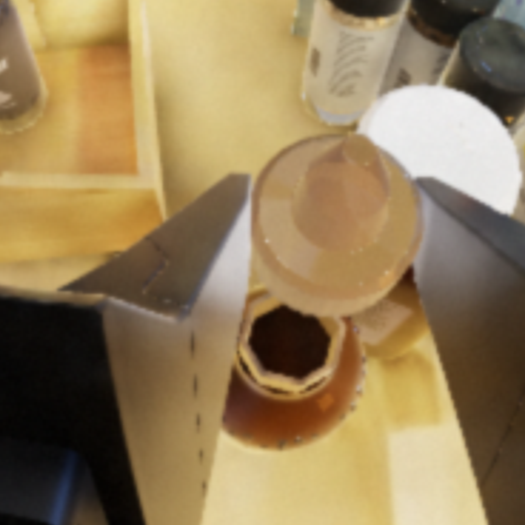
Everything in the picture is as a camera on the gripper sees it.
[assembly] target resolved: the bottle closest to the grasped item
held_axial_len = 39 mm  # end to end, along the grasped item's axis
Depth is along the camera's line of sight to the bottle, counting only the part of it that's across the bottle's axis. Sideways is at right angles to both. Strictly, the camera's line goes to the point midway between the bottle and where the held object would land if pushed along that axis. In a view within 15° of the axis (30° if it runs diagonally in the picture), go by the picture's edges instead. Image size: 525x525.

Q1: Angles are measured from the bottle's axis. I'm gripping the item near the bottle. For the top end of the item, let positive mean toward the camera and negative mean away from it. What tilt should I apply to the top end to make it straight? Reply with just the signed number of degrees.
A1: -4.7
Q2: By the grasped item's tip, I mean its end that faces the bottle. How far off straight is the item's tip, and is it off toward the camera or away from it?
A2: 4.7°, away from the camera
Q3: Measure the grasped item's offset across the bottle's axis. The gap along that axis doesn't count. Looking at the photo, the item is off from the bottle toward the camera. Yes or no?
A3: No
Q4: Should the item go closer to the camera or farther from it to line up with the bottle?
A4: Closer
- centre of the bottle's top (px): (293, 333)
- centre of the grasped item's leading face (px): (327, 240)
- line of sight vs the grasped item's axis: 19.1 degrees
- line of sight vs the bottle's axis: 14.1 degrees
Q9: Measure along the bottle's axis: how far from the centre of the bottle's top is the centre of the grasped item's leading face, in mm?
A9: Hard to tell from nearly end-on: about 23 to 38 mm. A look from the side would help.
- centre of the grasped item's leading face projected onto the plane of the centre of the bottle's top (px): (308, 288)
